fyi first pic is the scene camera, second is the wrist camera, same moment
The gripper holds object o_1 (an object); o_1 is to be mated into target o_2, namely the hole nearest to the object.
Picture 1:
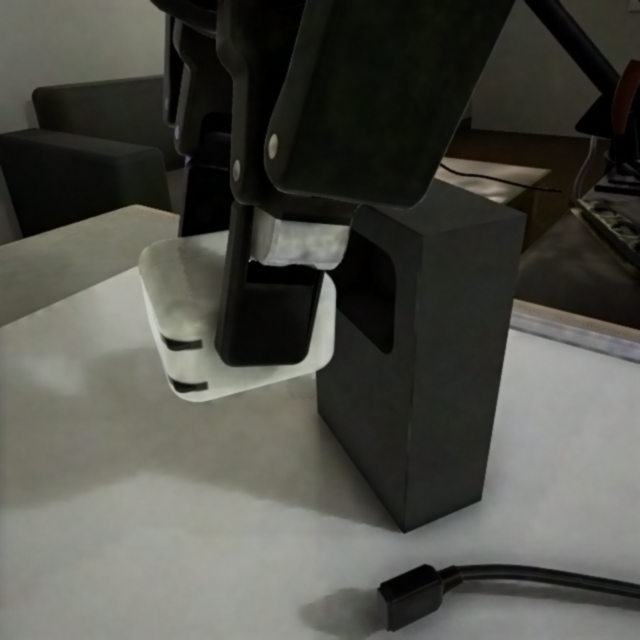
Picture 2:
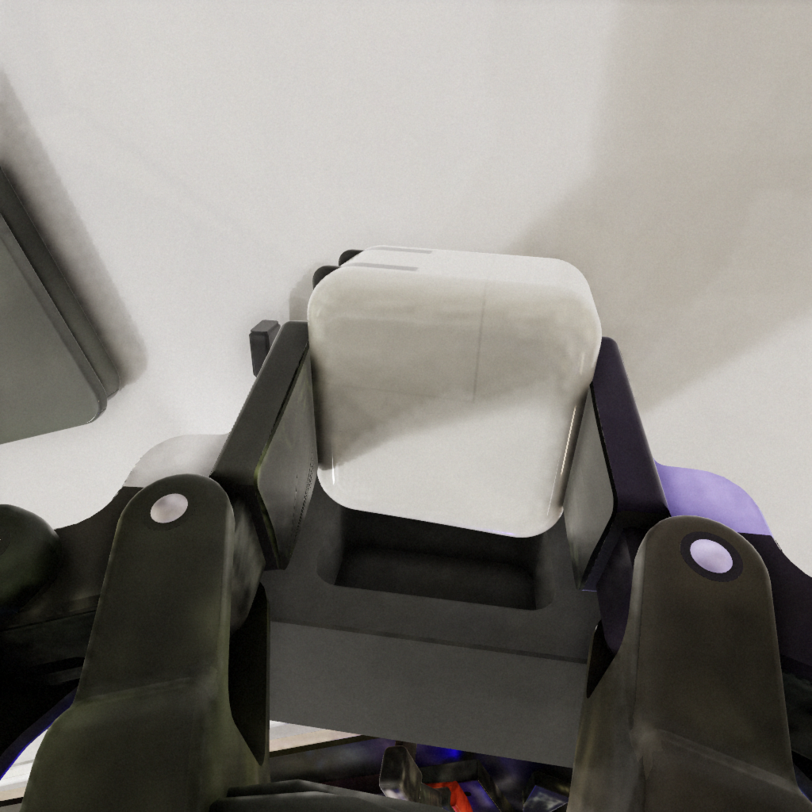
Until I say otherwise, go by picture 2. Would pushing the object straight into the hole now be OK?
No. Twist the object 5 deg counterclockwise, as seen from its tail end. Then slide it straight in.
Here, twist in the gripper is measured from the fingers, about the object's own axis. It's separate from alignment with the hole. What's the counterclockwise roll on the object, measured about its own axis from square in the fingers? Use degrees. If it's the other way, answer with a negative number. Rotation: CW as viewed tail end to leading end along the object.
-7
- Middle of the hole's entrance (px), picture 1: (353,279)
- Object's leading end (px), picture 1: (311,289)
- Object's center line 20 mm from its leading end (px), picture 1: (245,303)
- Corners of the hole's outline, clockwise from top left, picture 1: (319,206), (396,258), (392,362), (322,293)
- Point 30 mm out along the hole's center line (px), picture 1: (258,300)
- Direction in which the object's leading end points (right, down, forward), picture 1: [0.91, -0.21, 0.34]
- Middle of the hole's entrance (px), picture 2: (437,540)
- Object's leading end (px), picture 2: (441,488)
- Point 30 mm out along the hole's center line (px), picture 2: (446,418)
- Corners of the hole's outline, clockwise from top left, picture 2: (345,486), (543,507), (559,614), (307,581)
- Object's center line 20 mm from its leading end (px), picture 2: (448,401)
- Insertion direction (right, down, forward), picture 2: [-0.03, 0.88, 0.47]
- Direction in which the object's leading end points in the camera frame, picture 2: [-0.03, 0.88, 0.48]
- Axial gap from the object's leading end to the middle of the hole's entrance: 13.8 mm
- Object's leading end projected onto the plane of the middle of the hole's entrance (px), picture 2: (437,540)
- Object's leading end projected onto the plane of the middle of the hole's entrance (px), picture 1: (353,279)
